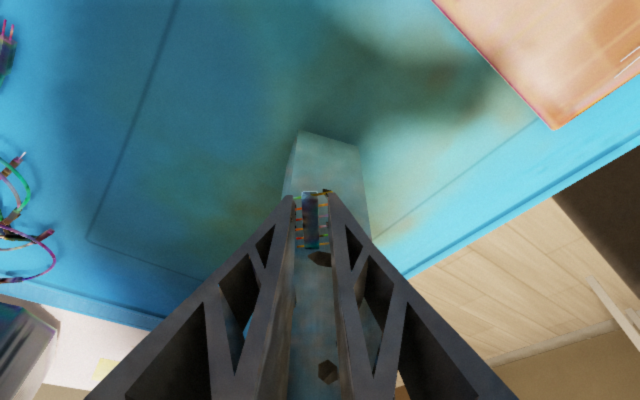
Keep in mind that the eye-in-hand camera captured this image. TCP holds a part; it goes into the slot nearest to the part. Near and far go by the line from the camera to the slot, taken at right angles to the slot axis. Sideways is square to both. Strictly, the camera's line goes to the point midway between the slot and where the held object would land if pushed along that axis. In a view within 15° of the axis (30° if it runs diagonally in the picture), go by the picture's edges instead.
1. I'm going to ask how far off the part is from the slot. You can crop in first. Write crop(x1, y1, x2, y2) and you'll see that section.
crop(210, 160, 380, 330)
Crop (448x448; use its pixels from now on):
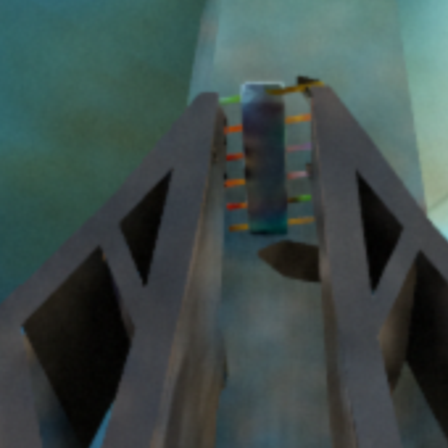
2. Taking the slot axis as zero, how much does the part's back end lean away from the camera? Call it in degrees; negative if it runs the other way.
-7
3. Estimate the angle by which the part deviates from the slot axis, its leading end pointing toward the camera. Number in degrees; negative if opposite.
-7
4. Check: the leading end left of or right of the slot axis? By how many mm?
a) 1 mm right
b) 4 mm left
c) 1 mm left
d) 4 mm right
b
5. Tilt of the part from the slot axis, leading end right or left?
right
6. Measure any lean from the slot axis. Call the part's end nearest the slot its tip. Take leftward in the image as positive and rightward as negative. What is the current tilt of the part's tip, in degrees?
-17°
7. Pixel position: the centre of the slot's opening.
(309, 262)
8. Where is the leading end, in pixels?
(275, 230)
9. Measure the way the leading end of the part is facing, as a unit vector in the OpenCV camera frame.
[0.00, 0.73, 0.68]
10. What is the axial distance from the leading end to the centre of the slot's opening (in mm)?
3 mm
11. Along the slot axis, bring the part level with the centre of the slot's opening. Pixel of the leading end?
(265, 249)
